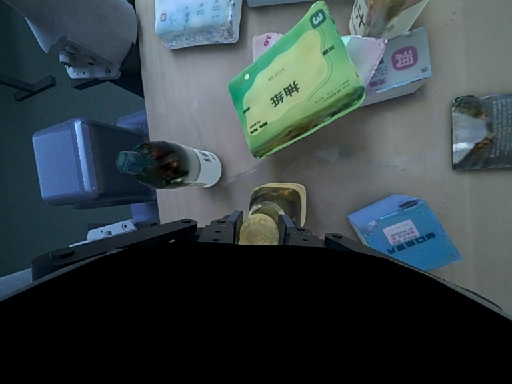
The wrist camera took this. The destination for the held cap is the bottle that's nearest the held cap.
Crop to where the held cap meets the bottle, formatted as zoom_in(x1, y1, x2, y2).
zoom_in(220, 180, 320, 280)
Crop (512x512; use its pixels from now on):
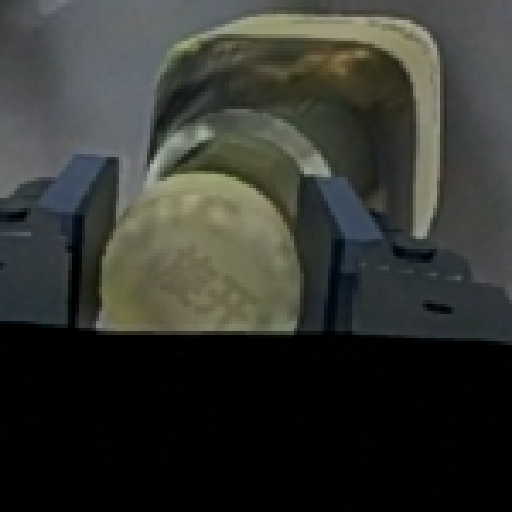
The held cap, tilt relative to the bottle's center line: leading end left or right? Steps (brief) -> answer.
Leading end at (201, 259)
10 mm back along its center line: (198, 282)
If it were straight, that would be at (182, 278)
The difference has a component of 15.2 px right
At about 6.42 px/mm, that's 15.2 / 6.42 = 2.4 mm
Its tail end leans asin(2.4 / 10) = 14° that way, so its leading end points left
Answer: Left
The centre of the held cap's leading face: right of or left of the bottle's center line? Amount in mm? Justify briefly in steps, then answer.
Leading end at (201, 259), bottle at (220, 226)
Gap along the axis ≈ 4.8 mm
Pushed straight on, it lands at (209, 251)
Its miss has a component of 10.9 px left
Scale that way ≈ 5.87 px/mm
Offset = 10.9 / 5.87 = 1.9 mm
Answer: Left, 1.9 mm
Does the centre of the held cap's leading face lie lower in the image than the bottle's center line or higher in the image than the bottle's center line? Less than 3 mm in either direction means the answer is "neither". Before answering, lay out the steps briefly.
Leading end at (201, 259), bottle at (220, 226)
Gap along the axis ≈ 4.8 mm
Pushed straight on, it lands at (209, 251)
Its miss has a component of 25.9 px down in the image
Scale that way ≈ 5.96 px/mm
Offset = 25.9 / 5.96 = 4.3 mm
Answer: Lower
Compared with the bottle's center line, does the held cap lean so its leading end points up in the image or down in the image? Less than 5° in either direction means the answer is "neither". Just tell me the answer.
neither
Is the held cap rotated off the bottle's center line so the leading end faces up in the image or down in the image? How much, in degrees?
Up, 3°
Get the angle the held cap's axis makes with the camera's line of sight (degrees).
19°
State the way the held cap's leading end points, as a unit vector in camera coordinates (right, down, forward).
[0.06, -0.12, 0.99]
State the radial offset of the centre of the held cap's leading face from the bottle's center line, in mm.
4.7 mm
